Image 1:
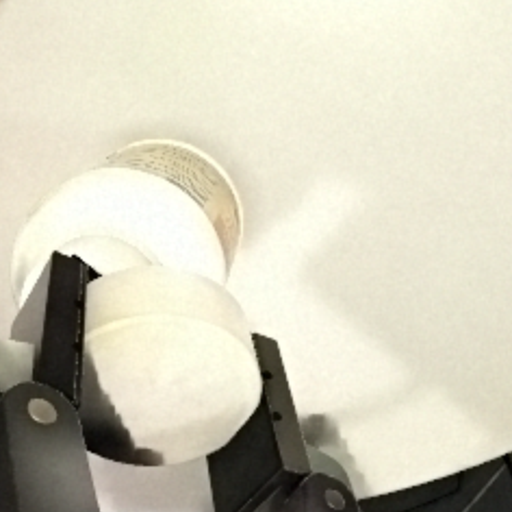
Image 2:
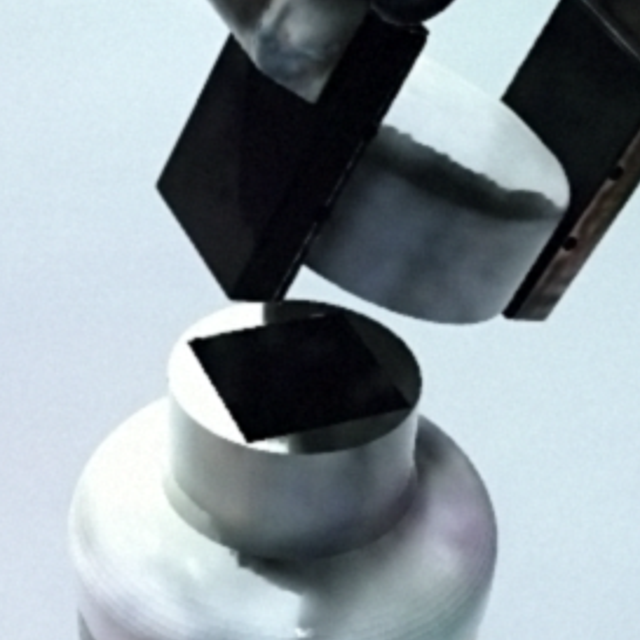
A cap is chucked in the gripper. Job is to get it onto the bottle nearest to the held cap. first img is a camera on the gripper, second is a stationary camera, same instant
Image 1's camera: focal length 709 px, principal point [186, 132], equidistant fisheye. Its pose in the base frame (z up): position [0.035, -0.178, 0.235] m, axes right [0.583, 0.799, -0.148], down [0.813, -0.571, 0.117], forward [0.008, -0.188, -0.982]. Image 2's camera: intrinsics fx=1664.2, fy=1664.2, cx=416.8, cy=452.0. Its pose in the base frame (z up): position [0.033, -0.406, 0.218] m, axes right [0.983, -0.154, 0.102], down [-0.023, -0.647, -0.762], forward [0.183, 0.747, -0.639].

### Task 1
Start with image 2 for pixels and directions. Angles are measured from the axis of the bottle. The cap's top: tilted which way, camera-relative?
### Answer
Away from the camera.

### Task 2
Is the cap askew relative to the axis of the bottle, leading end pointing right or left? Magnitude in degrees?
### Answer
left, 21°

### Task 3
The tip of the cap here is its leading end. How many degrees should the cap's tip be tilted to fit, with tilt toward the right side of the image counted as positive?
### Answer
21°

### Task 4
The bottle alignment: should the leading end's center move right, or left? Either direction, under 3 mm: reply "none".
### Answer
left

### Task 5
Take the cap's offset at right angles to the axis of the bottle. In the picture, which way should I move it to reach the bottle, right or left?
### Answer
left

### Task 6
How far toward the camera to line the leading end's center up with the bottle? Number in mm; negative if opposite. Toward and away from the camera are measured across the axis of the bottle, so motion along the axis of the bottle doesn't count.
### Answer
+15

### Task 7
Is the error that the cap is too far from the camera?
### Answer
Yes
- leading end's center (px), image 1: [151, 345]
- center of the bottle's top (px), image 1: [85, 316]
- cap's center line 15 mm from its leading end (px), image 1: [155, 399]
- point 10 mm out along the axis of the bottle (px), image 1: [72, 333]
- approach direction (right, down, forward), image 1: [0.15, -0.12, 0.98]
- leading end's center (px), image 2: [373, 221]
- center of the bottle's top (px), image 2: [296, 372]
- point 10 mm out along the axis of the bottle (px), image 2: [300, 304]
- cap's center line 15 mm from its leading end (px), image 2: [428, 121]
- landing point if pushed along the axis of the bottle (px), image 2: [364, 305]
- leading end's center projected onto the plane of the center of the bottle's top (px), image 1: [163, 322]

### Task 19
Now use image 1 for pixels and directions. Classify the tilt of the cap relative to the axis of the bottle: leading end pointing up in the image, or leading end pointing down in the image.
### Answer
up
